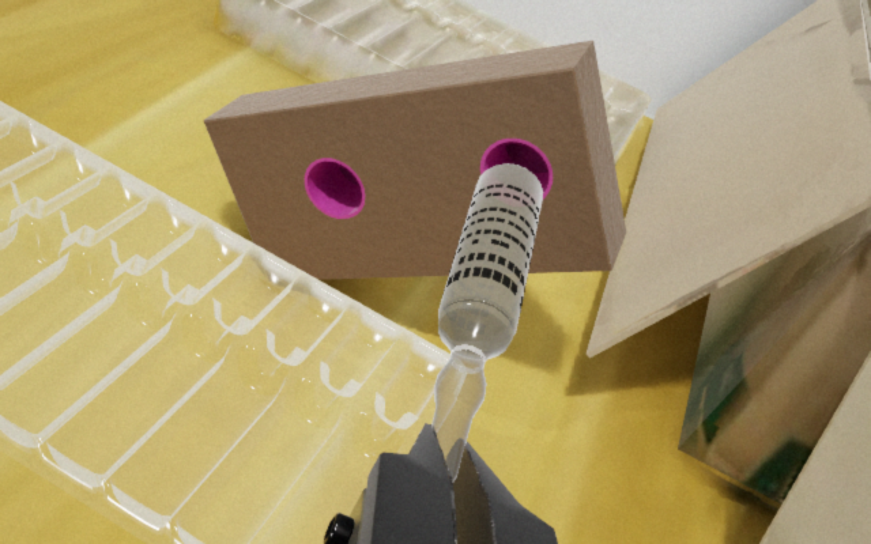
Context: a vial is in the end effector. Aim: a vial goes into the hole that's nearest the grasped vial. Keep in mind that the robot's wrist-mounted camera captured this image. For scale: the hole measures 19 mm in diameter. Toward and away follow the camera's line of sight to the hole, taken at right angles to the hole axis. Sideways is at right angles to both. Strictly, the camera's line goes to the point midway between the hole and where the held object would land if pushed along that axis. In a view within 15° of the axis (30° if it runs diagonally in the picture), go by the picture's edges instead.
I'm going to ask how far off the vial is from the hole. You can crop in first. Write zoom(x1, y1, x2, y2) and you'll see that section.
zoom(360, 70, 650, 360)
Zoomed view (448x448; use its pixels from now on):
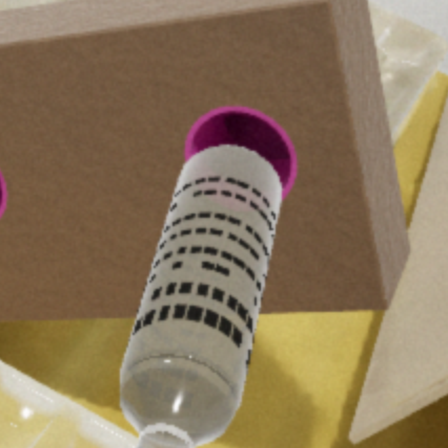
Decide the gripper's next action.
Tilt the vial's tail end 12° to the left and 3° toward the viewer, pivoting on its leading end. Shift the vial 1.0 mm to the left and 2.7 mm away from the viewer. Then slide it straight in.
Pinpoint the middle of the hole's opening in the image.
(240, 160)
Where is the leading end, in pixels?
(231, 183)
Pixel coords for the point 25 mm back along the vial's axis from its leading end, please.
(207, 276)
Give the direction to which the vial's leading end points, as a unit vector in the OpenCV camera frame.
[0.21, -0.66, 0.72]
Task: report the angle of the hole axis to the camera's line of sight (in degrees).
31
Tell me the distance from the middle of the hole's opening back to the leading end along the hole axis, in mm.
12.6
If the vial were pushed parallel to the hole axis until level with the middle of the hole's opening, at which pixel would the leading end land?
(252, 152)
